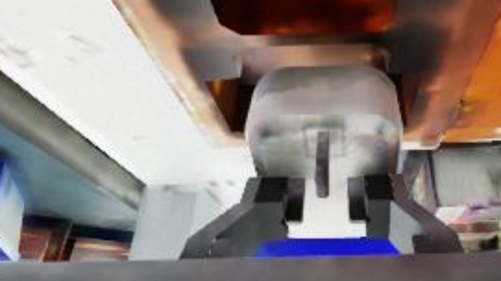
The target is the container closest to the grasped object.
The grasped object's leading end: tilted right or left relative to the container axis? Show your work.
Leading end at (328, 134)
50 mm back along its center line: (326, 234)
If it were straight, that would be at (330, 248)
The difference has a component of 4.3 px left
At about 2.71 px/mm, that's 4.3 / 2.71 = 1.6 mm
Its back end leans asin(1.6 / 50) = 2° that way, so its leading end points right
So: right
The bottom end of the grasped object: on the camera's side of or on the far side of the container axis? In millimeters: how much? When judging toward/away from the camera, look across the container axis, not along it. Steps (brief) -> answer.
Leading end at (328, 134), container at (316, 106)
Gap along the axis ≈ 15.4 mm
Pushed straight in, it lands at (327, 105)
Its miss has a component of 0.8 px towards the camera
Scale that way ≈ 1.15 px/mm
Offset = 0.8 / 1.15 = 0.7 mm
So: camera's side, 0.7 mm
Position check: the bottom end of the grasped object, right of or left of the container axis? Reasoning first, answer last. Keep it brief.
Leading end at (328, 134), container at (316, 106)
Gap along the axis ≈ 15.4 mm
Pushed straight in, it lands at (327, 105)
Its miss has a component of 11.1 px right
Scale that way ≈ 2.12 px/mm
Offset = 11.1 / 2.12 = 5.2 mm
So: right
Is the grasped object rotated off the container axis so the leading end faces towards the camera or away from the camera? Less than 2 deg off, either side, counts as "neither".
away
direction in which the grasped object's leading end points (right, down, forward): [-0.02, -0.68, 0.73]
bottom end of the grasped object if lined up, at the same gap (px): (316, 135)
